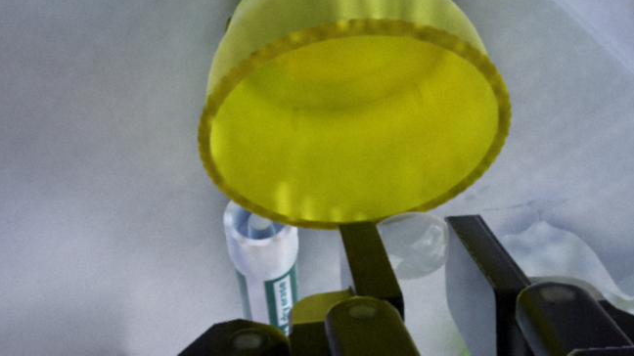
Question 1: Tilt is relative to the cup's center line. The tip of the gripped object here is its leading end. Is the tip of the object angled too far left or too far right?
Too far left

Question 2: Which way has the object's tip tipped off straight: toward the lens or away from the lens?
Away from the lens, by 4°.

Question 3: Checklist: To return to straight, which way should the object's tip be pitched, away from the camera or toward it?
The tip should be pitched 4° toward the camera.

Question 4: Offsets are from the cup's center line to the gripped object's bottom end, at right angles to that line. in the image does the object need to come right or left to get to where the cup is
left

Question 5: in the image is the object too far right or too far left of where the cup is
too far right

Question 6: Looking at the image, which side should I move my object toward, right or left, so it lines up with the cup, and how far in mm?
Left, 7.3 mm

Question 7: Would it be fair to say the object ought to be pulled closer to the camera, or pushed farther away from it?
pulled

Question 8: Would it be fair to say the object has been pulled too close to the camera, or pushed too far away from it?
pushed
